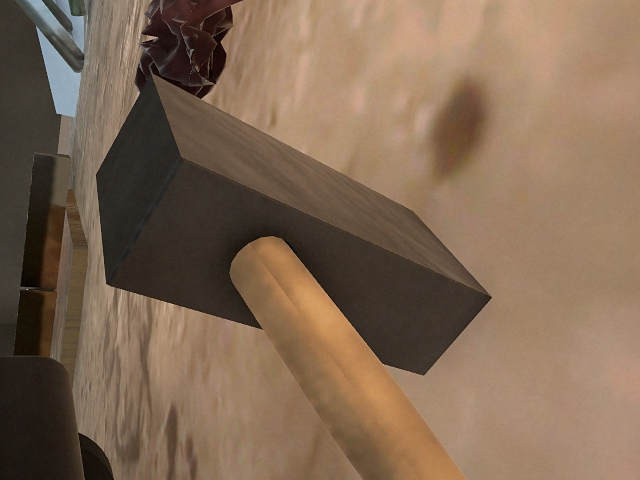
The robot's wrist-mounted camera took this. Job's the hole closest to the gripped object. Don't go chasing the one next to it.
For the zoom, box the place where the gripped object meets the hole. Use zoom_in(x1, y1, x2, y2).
zoom_in(130, 160, 450, 480)
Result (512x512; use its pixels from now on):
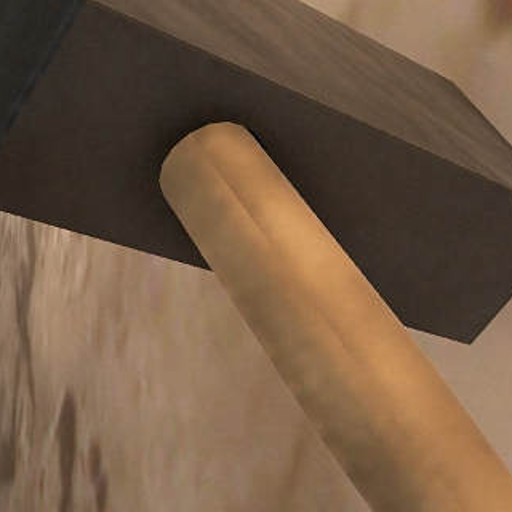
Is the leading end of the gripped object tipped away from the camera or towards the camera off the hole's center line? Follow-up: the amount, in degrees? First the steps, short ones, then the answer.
If it were straight, the gripped object would be seen about 39° from end-on
It's seen about 49° from end-on
Its back end leans 49 - 39 = 10° away from the camera, so its leading end points towards the camera
=> towards, 10°
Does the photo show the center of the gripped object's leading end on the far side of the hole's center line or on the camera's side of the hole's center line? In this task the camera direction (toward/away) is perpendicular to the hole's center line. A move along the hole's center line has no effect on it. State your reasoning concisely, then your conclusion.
Leading end at (208, 165), hole at (216, 171)
Gap along the axis ≈ 2.4 mm
Pushed straight in, it lands at (202, 151)
Its miss has a component of 23.9 px towards the camera
Scale that way ≈ 7.4 px/mm
Offset = 23.9 / 7.4 = 3.2 mm
=> camera's side
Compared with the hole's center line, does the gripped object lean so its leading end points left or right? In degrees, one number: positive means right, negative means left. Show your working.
Leading end at (208, 165)
30 mm back along its center line: (371, 391)
If it were straight, that would be at (311, 391)
The difference has a component of 56.0 px right
At about 12.75 px/mm, that's 56.0 / 12.75 = 4.4 mm
Its back end leans asin(4.4 / 30) = 8° that way, so its leading end points left
=> -8
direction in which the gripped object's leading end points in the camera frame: [-0.51, -0.59, 0.63]
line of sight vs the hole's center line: 40°
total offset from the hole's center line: 3.3 mm
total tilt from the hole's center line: 12°
